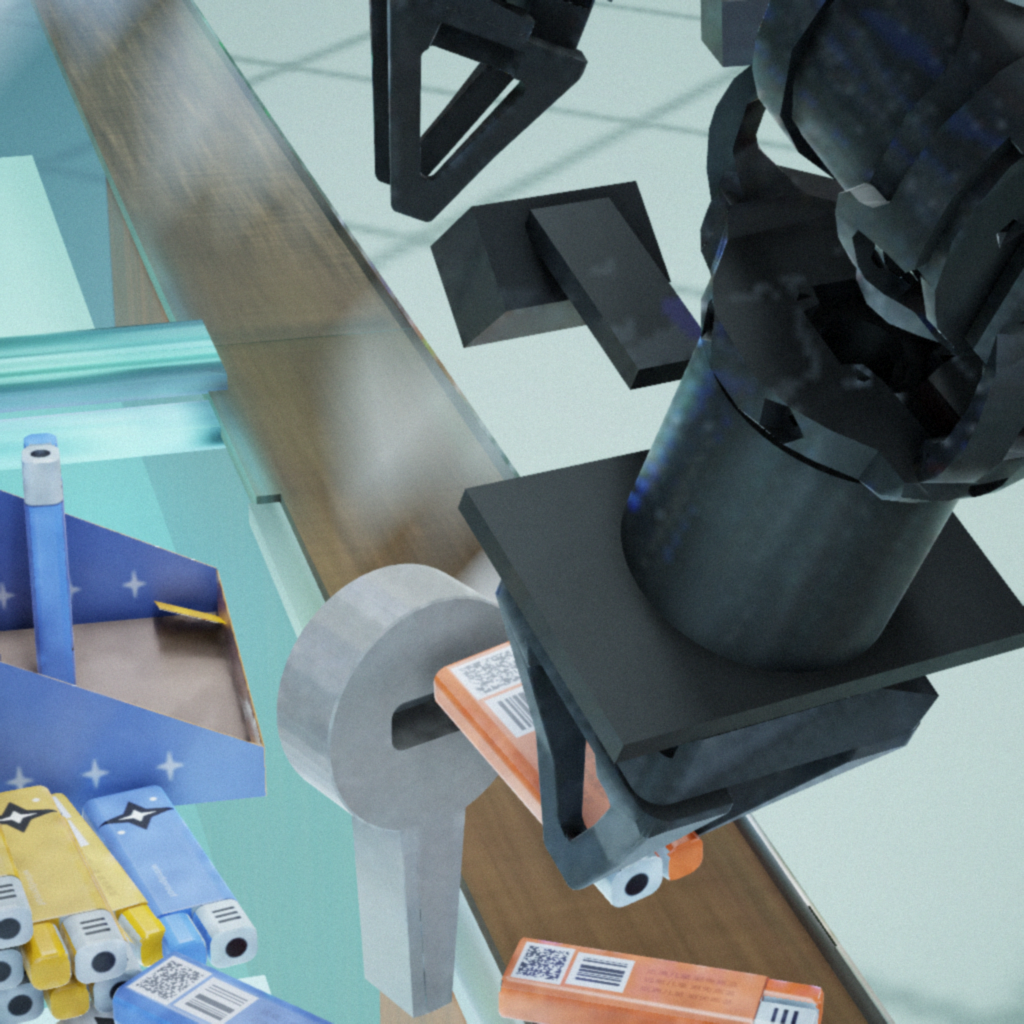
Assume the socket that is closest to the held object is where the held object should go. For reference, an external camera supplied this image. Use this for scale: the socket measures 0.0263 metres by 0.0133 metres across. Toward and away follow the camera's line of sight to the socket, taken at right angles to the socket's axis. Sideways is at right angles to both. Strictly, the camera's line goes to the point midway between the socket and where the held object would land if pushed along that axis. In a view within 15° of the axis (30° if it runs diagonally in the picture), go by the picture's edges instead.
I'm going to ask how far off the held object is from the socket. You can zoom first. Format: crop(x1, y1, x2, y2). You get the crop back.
crop(220, 370, 690, 840)
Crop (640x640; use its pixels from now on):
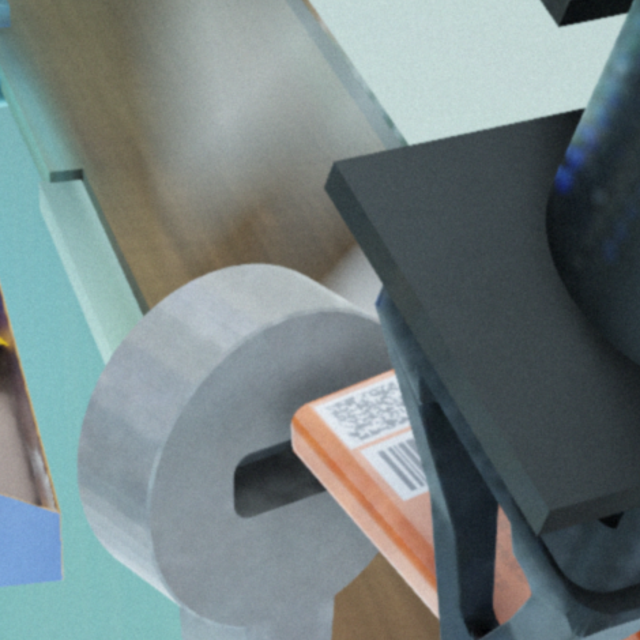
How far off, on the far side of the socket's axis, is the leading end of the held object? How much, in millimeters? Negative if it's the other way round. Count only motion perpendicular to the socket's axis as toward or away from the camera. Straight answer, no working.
-9.6
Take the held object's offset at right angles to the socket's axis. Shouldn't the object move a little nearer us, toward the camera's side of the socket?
No
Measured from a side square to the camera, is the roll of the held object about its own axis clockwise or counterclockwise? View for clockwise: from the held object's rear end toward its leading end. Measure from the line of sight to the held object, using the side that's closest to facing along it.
clockwise
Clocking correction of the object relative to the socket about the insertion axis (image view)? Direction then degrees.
CW 9.3 deg
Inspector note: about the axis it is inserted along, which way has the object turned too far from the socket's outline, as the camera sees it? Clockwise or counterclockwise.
counterclockwise
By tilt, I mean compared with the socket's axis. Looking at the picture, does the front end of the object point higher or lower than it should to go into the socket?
higher
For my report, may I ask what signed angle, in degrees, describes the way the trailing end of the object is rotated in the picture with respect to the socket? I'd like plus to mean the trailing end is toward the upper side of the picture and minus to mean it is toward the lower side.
-11.5°
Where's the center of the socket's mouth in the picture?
[292, 470]
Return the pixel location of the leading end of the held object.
[351, 410]
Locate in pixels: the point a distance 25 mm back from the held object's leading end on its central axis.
[421, 488]
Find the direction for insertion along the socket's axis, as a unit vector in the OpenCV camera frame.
[-0.61, -0.33, 0.72]
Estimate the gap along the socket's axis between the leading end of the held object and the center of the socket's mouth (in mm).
13.7 mm
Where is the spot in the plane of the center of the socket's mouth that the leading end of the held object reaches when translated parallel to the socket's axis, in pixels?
[306, 381]
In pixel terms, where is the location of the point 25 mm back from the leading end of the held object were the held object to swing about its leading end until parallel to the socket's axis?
[437, 464]
